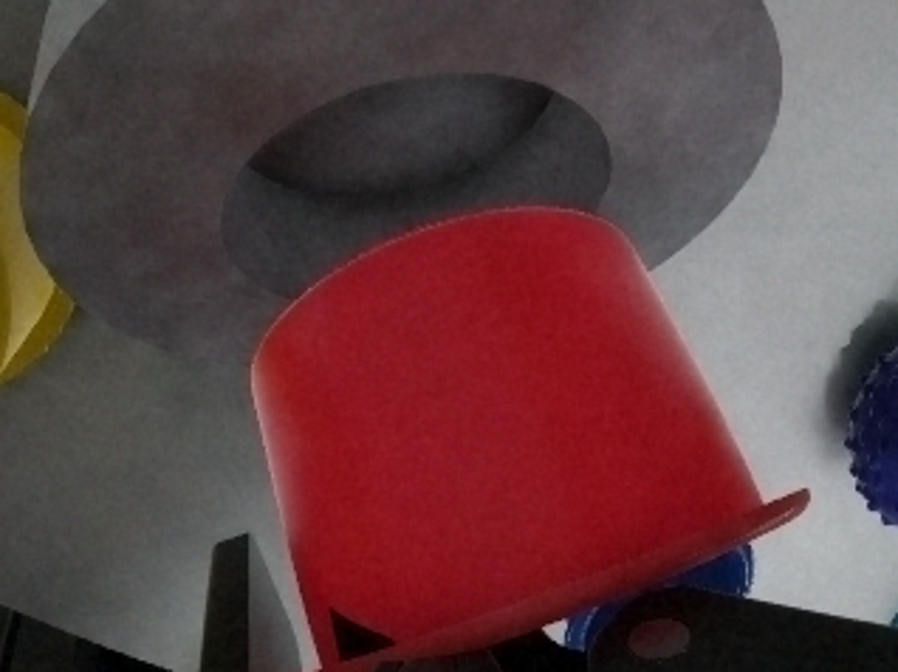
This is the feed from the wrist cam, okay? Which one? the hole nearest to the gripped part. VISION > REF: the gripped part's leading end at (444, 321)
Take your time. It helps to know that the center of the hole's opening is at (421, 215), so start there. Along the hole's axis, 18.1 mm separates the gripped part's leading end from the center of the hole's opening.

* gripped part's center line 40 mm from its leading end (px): (544, 591)
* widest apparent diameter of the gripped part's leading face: 384 px
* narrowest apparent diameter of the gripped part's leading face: 168 px
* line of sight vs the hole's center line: 57 deg
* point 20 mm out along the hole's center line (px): (448, 331)
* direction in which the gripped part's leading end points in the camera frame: [-0.31, -0.89, 0.32]
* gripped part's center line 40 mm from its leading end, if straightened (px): (508, 602)
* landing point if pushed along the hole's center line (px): (420, 217)
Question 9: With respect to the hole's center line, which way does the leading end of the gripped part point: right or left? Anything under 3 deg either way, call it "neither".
left
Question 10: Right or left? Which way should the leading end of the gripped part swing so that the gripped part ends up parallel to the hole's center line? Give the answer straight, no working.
right
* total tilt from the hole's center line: 7 deg
